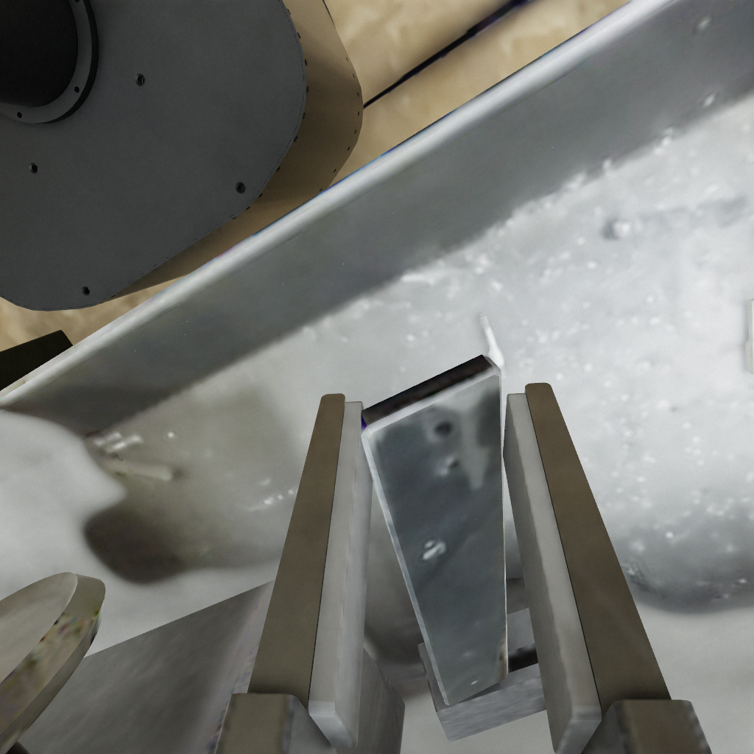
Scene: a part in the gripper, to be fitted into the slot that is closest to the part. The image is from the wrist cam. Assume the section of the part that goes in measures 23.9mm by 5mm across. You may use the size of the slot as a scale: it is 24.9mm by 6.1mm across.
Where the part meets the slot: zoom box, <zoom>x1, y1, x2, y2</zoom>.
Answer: <zoom>330, 494, 590, 754</zoom>
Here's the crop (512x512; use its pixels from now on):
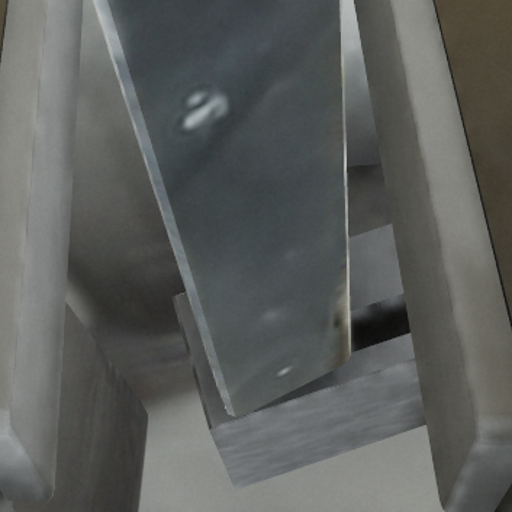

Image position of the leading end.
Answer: [287, 377]

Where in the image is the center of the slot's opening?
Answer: [370, 325]

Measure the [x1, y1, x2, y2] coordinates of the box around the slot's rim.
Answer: [297, 287, 441, 363]

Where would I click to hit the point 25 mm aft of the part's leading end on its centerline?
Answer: [276, 313]

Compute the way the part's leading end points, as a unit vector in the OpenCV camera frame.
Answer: [0.19, 0.76, 0.62]

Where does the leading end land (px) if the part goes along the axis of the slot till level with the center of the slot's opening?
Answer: [288, 380]

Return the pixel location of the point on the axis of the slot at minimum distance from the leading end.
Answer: [370, 321]

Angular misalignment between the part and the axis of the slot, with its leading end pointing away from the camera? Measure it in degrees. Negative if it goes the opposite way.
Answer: -4.9

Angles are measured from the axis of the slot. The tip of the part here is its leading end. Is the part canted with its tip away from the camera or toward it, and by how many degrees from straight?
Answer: Tip toward the camera, 4.9°

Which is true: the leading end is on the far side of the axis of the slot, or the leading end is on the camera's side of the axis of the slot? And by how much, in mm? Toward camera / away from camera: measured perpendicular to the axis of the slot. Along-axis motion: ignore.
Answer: 8.6 mm to the camera's side

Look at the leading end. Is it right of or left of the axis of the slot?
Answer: Left

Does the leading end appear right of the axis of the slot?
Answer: No

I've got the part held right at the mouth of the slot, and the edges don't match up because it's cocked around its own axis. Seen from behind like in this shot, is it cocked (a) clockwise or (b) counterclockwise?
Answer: b

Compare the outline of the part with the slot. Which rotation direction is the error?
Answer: Counterclockwise

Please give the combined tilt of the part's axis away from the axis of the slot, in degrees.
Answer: 4.9
